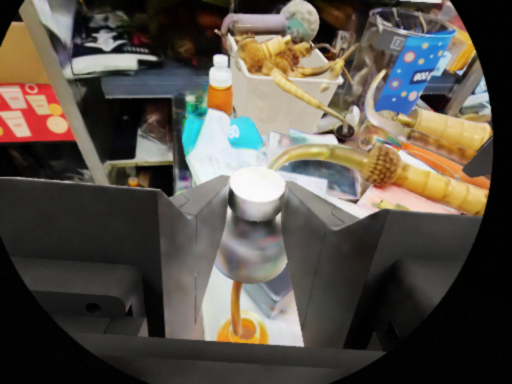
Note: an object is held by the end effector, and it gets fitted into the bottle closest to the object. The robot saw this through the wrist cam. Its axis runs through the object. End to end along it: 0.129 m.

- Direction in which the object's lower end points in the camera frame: [-0.09, 0.77, 0.64]
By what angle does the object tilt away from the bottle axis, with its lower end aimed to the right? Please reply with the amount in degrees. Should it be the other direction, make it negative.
+1
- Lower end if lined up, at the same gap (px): (246, 325)
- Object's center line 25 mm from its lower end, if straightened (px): (239, 318)
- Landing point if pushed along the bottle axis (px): (236, 335)
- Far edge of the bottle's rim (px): (247, 317)
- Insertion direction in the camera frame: [-0.10, 0.68, 0.72]
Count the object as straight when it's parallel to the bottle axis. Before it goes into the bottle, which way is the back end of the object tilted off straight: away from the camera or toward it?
The back end is tilted 7° away from the camera.
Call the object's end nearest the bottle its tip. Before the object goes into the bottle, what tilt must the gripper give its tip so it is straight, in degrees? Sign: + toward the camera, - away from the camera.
-7°
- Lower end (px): (237, 331)
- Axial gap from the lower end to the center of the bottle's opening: 7 mm
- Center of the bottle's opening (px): (245, 328)
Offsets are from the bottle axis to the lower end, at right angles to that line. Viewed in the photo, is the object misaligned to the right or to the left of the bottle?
Left
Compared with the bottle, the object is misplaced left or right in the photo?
Left
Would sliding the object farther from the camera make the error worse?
No
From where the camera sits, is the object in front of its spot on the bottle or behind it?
in front
